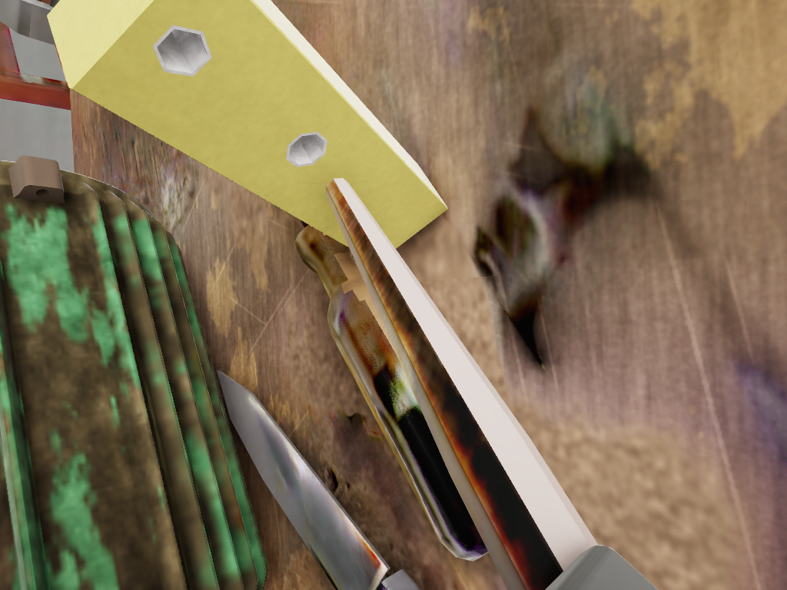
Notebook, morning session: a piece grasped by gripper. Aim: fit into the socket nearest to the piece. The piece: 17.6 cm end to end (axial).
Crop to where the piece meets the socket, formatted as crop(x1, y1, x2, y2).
crop(210, 120, 450, 360)
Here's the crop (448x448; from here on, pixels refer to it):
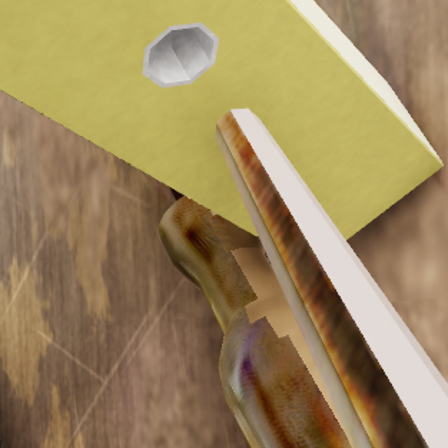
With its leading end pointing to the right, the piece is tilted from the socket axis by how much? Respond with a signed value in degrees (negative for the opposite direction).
0
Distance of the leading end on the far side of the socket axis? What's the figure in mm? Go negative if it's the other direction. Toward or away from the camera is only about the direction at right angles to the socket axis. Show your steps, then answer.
Leading end at (237, 128), socket at (181, 55)
Gap along the axis ≈ 17.2 mm
Pushed straight in, it lands at (184, 36)
Its miss has a component of 15.8 px nearer to the camera
Scale that way ≈ 5.42 px/mm
Offset = 15.8 / 5.42 = 2.9 mm
Answer: -2.9
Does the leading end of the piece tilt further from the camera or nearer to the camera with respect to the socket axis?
Further
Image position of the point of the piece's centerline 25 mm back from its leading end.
(311, 258)
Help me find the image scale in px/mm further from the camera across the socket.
5.3
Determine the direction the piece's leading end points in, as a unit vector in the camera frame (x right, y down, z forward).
[-0.39, -0.69, 0.61]
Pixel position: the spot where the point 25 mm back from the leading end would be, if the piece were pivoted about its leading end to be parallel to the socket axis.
(327, 284)
